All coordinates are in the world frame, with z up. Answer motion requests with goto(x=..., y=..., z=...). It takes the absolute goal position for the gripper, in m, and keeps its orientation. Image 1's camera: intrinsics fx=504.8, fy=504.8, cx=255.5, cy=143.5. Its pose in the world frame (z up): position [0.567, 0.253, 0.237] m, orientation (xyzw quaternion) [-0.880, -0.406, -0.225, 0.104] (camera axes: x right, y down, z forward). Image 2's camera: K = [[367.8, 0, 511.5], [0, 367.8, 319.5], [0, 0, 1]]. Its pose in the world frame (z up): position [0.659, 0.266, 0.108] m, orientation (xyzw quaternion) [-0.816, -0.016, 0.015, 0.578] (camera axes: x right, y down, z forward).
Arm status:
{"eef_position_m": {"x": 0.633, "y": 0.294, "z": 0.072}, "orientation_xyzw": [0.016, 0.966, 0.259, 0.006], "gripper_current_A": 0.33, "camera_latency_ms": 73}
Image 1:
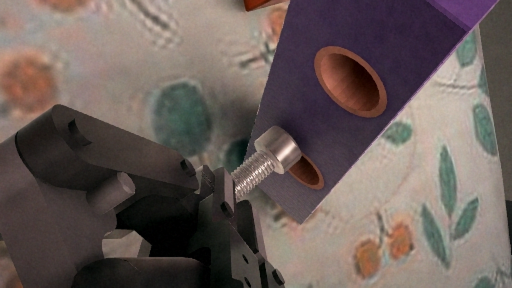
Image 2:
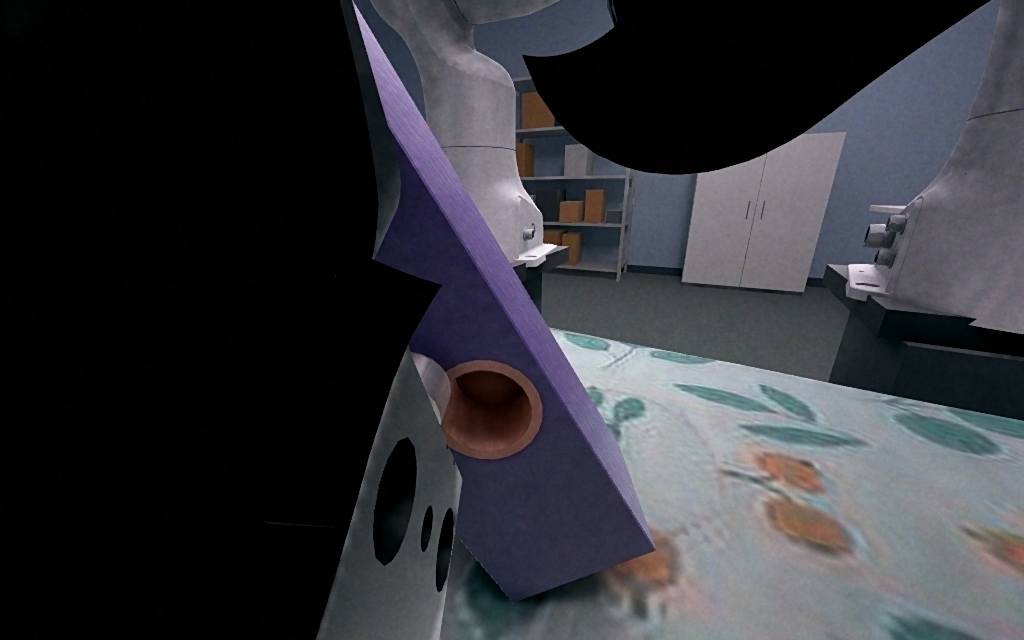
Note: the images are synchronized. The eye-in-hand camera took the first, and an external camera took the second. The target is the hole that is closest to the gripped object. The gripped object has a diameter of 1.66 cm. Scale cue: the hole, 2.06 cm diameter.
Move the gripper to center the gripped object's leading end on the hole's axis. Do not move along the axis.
goto(x=0.648, y=0.294, z=0.064)
